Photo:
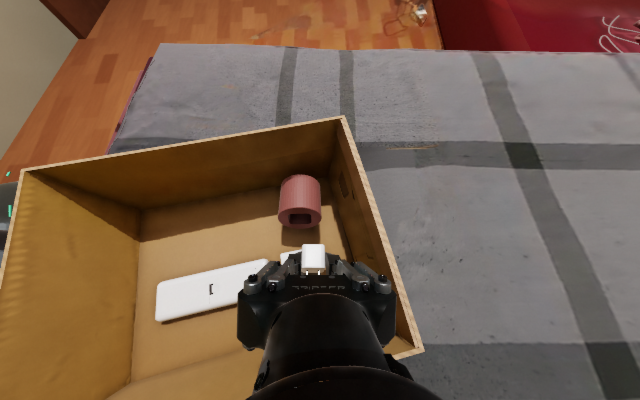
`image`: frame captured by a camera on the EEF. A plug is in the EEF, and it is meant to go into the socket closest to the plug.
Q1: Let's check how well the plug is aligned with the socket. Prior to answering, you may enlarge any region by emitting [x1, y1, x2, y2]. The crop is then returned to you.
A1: [260, 200, 360, 300]
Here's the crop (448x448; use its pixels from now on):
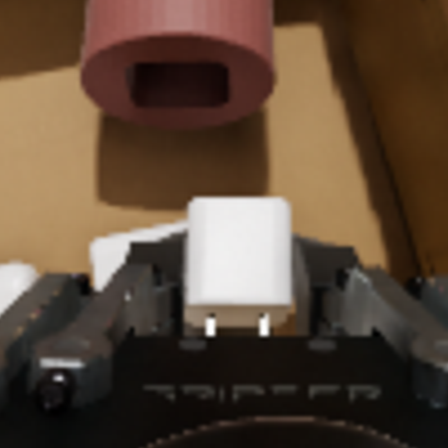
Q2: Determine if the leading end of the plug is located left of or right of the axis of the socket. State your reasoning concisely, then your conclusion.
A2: Leading end at [237, 210], socket at [178, 86]
Gap along the axis ≈ 32.2 mm
Pushed straight in, it lands at [235, 103]
Its miss has a component of 56.9 px right
Scale that way ≈ 3.52 px/mm
Offset = 56.9 / 3.52 = 16.2 mm
So: Right
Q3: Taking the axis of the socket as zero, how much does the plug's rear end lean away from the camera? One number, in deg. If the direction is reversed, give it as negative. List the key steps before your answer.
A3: If it were straight, the plug would be seen about 69° from end-on
It's seen about 71° from end-on
Its rear end leans 71 - 69 = 2° farther from the camera, so its leading end points closer to the camera
So: 2
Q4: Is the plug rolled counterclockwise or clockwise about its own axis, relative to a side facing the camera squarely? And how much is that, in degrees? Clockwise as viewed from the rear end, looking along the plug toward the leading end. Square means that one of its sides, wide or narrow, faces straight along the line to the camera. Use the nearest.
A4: 3 degrees clockwise
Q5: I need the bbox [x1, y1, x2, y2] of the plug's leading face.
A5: [188, 193, 288, 225]
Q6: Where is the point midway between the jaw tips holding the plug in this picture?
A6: [237, 240]
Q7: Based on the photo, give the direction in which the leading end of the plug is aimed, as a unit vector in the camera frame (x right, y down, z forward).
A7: [-0.01, -0.84, 0.55]
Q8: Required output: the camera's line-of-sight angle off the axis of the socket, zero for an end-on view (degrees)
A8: 61
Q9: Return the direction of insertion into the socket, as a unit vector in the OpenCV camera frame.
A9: [-0.04, -0.82, 0.57]
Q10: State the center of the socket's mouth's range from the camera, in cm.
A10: 24.0 cm
